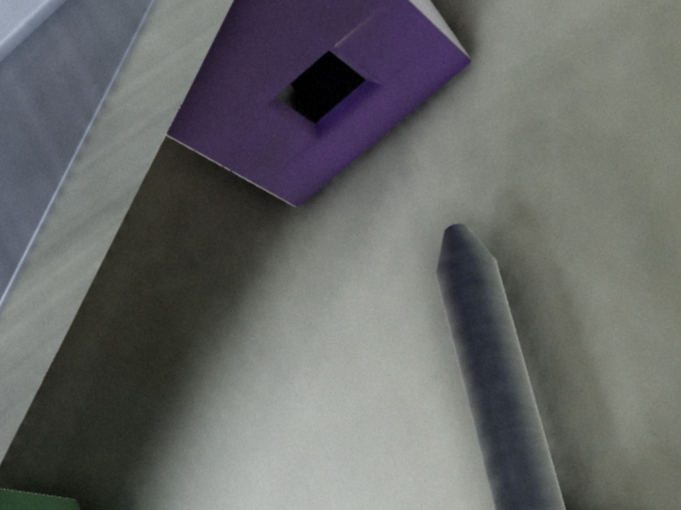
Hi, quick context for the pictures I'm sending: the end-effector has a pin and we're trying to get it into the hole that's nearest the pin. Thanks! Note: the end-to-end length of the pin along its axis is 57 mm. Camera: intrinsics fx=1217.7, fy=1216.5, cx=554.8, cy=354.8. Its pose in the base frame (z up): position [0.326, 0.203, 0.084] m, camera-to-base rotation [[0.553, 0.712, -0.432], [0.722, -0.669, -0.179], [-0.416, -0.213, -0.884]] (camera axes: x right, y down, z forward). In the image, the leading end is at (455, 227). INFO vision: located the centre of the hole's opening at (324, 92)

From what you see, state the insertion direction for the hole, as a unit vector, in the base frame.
[-1.00, 0.10, 0.02]

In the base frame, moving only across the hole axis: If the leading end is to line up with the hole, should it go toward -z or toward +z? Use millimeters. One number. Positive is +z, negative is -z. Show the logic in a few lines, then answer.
Move to the right ≈ -3.5 mm, along [0.09, 0.96, -0.27]
Move away from the viewer ≈ -0.7 mm, along [-0.05, -0.27, -0.96]
z: -3.5 × -0.27 + -0.7 × -0.96 = 1.6 mm
=> 1.6

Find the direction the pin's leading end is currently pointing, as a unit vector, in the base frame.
[-0.94, 0.33, -0.07]

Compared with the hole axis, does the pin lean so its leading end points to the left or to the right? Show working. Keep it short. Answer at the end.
Leading end at (455, 227)
20 mm back along its center line: (514, 450)
If it were straight, that would be at (576, 424)
The difference has a component of 67.1 px to the left
At about 13.36 px/mm, that's 67.1 / 13.36 = 5.0 mm
Its back end leans asin(5.0 / 20) = 14° that way, so its leading end points to the right
=> right

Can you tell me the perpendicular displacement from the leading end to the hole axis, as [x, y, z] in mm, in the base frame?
[-0.3, -3.2, 1.6]

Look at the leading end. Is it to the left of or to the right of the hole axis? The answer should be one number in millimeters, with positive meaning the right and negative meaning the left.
3.5

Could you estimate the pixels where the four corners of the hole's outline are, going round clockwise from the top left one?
(276, 101), (329, 54), (370, 84), (319, 128)

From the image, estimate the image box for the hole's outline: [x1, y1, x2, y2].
[276, 54, 370, 128]

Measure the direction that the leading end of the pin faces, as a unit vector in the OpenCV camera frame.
[-0.26, -0.88, 0.41]

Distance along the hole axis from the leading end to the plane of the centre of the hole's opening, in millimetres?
17.9 mm

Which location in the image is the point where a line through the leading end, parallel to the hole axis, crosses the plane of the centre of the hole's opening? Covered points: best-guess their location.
(361, 76)

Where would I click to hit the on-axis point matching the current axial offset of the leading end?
(416, 246)
